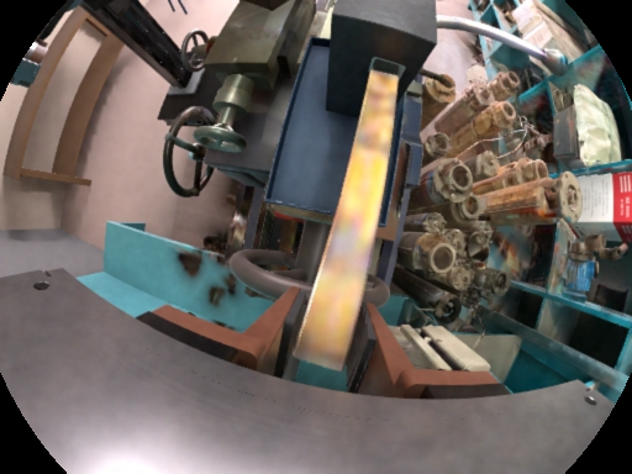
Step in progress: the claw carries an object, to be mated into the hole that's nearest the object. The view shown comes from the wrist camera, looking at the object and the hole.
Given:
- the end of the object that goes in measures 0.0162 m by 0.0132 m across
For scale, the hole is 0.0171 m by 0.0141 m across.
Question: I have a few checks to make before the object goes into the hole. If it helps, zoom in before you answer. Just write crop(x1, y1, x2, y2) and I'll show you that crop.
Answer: crop(310, 20, 450, 160)
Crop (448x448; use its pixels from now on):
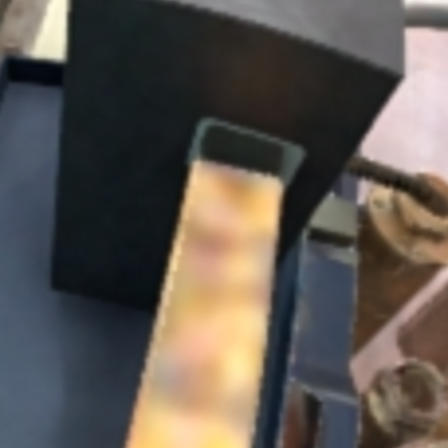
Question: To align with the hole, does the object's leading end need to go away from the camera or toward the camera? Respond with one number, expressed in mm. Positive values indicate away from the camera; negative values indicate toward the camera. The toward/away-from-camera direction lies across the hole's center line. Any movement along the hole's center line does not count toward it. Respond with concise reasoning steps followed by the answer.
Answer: Leading end at (233, 189), hole at (244, 157)
Gap along the axis ≈ 11.9 mm
Pushed straight in, it lands at (241, 143)
Its miss has a component of 13.2 px toward the camera
Scale that way ≈ 3.28 px/mm
Offset = 13.2 / 3.28 = 4.0 mm
Answer: 4.0
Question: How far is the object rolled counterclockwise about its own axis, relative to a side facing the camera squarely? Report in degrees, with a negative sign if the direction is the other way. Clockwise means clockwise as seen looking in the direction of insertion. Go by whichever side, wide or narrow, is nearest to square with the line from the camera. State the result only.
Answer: -3
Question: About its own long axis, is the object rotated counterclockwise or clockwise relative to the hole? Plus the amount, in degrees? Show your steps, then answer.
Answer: Across its leading end, its midline runs from (189, 179) to (276, 200)
Matched to the hole, that would run from (190, 176) to (275, 203)
So it's rolled about 5° counterclockwise
Answer: Counterclockwise, 5 deg
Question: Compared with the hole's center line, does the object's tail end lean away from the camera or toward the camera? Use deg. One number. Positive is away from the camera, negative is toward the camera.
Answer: -8
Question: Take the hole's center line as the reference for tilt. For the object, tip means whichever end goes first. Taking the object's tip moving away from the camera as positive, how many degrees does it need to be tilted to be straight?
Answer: -8°
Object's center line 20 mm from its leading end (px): (219, 268)
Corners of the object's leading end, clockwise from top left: (194, 153), (284, 175), (268, 223), (185, 203)
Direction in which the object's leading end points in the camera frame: [0.25, -0.96, 0.10]
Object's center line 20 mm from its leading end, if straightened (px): (216, 278)
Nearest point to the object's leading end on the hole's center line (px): (236, 203)
